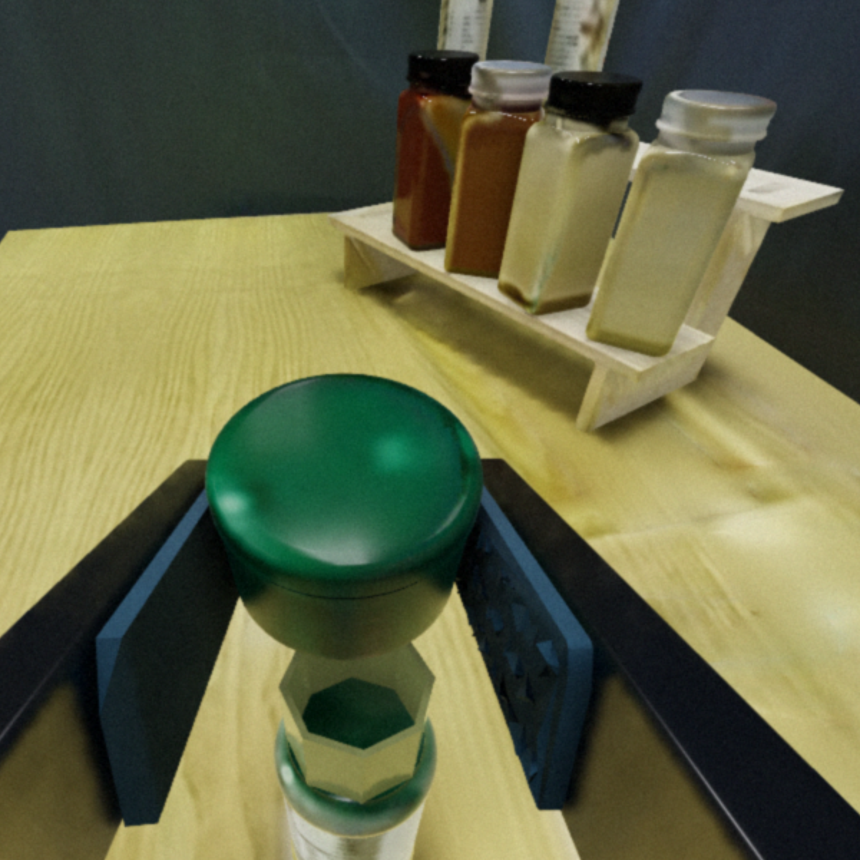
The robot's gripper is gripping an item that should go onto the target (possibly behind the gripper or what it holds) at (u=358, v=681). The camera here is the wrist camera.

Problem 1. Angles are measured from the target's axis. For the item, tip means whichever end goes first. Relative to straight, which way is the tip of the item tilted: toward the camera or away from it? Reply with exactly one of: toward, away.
away
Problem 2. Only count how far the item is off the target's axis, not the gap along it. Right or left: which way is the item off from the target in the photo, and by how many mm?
Left, 2.4 mm
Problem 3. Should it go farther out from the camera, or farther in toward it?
Farther in toward the camera, 5.3 mm.
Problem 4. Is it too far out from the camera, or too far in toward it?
Too far out from the camera, 5.3 mm.
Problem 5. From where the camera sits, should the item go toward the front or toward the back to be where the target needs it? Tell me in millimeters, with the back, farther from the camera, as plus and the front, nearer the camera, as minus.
-5.3 mm
